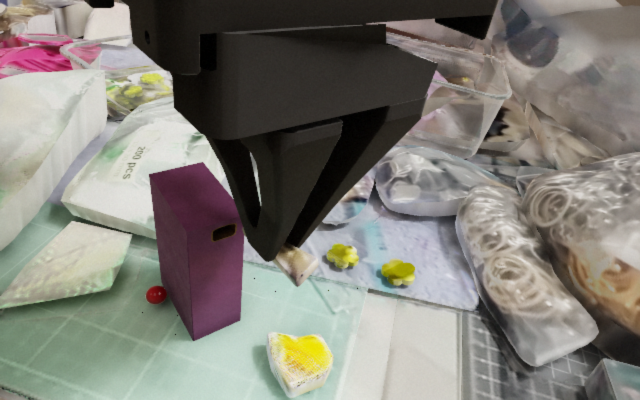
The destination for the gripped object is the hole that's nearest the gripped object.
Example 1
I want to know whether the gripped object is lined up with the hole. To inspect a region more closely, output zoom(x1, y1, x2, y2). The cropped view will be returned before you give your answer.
zoom(170, 170, 300, 300)
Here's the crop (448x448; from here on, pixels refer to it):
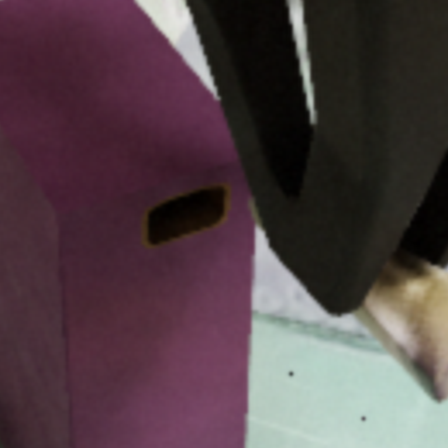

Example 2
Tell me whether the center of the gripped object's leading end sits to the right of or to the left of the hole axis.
Right

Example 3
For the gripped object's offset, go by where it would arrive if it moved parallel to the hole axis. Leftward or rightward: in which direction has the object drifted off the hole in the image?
Rightward

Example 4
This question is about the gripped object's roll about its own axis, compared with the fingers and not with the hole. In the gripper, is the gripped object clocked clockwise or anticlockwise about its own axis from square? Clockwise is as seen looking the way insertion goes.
Anticlockwise

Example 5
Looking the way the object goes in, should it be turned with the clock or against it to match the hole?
With it

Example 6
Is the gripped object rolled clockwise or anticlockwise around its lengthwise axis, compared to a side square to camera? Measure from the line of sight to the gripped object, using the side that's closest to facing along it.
Clockwise

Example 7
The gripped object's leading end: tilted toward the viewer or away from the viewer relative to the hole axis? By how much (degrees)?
Away, 9.2 deg

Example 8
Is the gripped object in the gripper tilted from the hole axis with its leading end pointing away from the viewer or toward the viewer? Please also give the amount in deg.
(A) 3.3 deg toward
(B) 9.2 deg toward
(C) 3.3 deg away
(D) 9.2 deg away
D

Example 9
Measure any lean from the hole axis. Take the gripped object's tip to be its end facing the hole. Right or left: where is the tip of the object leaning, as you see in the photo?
left

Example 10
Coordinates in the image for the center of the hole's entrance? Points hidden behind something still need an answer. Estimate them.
(186, 214)

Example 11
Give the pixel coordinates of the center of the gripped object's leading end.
(265, 198)

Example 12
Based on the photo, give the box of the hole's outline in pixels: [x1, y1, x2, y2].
[147, 186, 225, 244]

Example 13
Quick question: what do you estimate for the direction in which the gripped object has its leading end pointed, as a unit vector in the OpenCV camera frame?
[-0.64, -0.35, 0.68]

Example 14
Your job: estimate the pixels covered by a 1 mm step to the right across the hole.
8.1

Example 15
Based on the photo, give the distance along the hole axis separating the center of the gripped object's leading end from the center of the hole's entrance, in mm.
4.9 mm

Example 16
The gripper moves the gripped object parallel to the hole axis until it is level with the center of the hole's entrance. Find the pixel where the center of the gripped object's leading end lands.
(247, 176)

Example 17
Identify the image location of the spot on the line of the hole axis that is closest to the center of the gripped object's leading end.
(204, 238)

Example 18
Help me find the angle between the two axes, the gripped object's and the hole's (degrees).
13.0 deg
